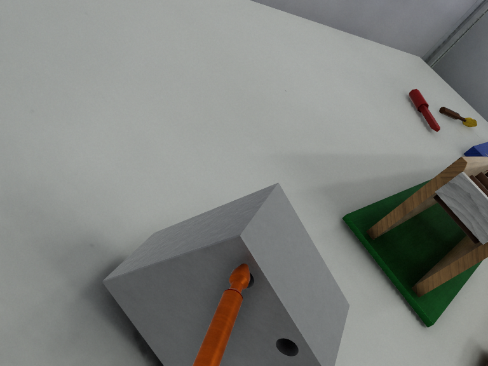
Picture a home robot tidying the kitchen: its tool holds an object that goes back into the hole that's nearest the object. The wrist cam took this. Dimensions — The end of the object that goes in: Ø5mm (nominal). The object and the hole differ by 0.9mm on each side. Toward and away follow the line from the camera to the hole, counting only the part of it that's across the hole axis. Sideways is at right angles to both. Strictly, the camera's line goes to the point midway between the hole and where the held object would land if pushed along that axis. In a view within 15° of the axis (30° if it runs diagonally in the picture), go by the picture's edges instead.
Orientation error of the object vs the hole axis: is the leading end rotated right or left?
left
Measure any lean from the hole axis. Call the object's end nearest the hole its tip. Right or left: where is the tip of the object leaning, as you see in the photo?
left
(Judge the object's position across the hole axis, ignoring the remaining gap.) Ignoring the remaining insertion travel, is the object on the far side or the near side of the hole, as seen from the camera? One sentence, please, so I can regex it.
It is on the near side.
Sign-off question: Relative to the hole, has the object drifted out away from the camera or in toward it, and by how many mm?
In toward the camera, 6.0 mm
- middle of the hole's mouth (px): (242, 278)
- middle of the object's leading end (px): (244, 266)
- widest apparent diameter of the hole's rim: 25 px
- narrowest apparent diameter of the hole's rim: 17 px
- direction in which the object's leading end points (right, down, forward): [0.25, -0.47, 0.85]
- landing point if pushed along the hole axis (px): (247, 262)
